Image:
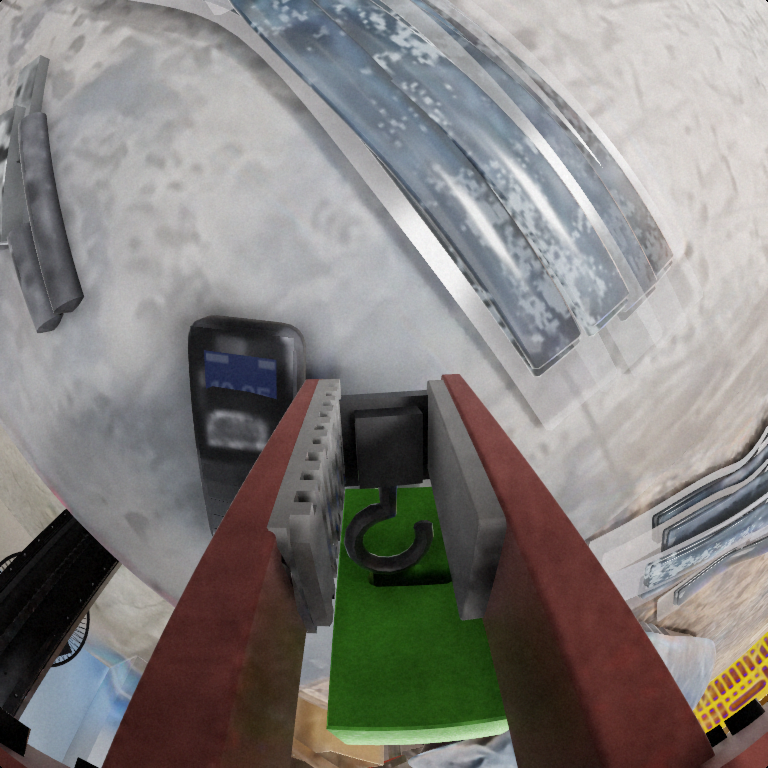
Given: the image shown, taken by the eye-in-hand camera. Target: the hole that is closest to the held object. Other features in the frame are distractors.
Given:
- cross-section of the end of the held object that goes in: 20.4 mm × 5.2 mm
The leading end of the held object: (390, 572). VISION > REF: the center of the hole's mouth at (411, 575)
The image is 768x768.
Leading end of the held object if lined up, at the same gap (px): (411, 571)
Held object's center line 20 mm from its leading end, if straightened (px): (389, 520)

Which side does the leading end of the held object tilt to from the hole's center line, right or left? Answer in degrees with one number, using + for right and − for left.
1

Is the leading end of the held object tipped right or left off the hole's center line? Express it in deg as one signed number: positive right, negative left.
1
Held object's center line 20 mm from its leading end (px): (388, 502)

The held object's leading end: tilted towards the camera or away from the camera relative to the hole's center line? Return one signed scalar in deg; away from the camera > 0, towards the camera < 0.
-17

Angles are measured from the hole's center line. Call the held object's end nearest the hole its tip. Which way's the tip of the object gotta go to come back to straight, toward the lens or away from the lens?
Away

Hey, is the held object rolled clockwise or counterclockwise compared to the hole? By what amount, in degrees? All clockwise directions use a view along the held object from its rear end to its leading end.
Counterclockwise, 7°

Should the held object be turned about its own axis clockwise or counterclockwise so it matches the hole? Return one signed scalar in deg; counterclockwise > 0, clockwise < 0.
-7

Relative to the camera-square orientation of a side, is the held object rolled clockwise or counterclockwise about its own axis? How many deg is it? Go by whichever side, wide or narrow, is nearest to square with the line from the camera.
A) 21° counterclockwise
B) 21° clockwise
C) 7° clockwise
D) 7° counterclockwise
D

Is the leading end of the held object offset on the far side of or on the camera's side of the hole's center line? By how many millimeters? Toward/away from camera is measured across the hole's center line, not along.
Camera's side, 0.3 mm
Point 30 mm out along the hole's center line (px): (416, 491)
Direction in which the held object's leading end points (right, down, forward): [0.03, 0.97, 0.23]

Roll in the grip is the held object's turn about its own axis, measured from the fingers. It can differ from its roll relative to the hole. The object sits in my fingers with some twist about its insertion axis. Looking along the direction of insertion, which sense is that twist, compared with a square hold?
Counterclockwise

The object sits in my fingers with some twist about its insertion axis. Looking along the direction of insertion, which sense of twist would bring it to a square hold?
Clockwise

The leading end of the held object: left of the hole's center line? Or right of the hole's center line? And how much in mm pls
Left, 5.0 mm

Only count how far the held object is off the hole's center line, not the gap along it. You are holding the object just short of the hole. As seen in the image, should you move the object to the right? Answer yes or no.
Yes
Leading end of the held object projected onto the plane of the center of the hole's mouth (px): (390, 575)
